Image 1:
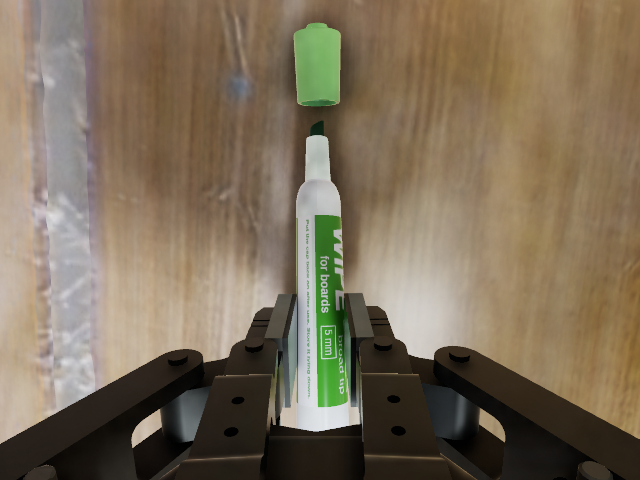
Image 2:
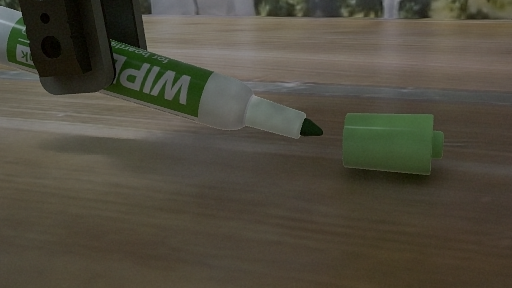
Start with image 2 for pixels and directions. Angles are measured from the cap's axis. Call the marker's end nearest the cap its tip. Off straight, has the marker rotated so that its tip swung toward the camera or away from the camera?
Away from the camera
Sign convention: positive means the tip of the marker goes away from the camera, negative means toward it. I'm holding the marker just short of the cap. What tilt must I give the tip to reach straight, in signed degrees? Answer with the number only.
-4
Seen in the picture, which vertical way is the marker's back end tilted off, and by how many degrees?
Up, 14°
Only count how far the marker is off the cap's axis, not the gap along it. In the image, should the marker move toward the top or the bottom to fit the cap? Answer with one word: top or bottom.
bottom
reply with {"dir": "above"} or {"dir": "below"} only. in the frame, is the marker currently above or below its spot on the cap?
{"dir": "above"}
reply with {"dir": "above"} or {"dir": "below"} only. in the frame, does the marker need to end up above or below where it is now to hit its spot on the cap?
{"dir": "below"}
